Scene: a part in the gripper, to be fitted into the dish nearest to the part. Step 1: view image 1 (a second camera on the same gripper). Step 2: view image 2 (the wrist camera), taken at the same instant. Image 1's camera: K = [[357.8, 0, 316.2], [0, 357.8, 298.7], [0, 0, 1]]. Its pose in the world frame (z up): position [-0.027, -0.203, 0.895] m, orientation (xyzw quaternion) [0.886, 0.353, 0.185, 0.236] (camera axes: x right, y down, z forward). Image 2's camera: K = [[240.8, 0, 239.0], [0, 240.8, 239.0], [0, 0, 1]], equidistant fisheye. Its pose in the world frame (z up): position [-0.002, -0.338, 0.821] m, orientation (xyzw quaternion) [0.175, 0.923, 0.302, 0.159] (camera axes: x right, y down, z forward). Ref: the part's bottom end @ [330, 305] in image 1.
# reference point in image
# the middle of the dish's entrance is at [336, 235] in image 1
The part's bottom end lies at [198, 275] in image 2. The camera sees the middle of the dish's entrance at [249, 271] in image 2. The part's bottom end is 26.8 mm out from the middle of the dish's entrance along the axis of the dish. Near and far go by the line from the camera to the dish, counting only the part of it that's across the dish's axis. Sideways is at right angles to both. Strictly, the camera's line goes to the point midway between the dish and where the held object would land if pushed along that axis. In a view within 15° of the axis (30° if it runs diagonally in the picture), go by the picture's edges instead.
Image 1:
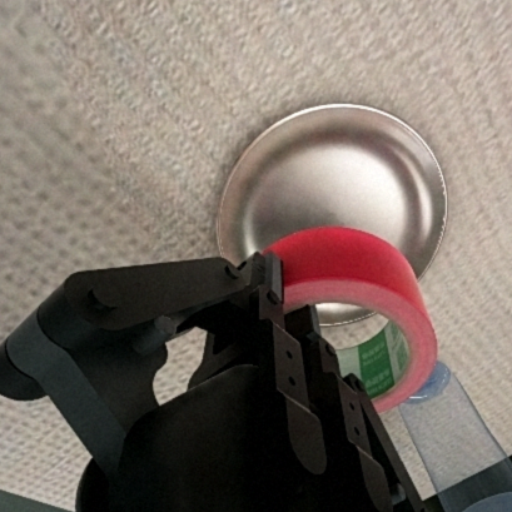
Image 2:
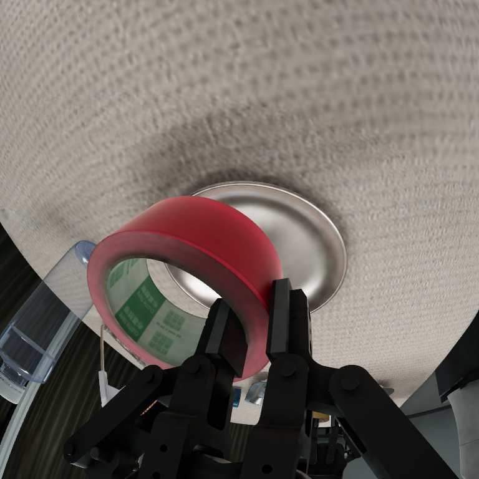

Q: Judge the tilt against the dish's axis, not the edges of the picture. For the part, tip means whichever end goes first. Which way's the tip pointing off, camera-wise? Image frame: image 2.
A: Away from the camera.
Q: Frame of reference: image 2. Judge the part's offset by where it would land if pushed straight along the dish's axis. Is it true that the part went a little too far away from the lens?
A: No
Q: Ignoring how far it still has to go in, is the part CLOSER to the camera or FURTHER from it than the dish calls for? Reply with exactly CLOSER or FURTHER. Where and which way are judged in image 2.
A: CLOSER
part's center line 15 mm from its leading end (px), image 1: [331, 323]
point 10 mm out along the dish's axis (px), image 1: [340, 242]
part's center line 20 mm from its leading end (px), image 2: [186, 296]
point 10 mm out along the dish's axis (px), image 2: [247, 281]
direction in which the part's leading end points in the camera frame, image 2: [0.21, -0.45, 0.87]
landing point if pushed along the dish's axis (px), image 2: [210, 247]
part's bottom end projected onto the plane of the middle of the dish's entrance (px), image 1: [322, 282]
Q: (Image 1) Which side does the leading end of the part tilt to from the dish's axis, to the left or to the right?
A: right
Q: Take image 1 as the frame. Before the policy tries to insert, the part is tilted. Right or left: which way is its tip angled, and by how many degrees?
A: Right, 11 degrees
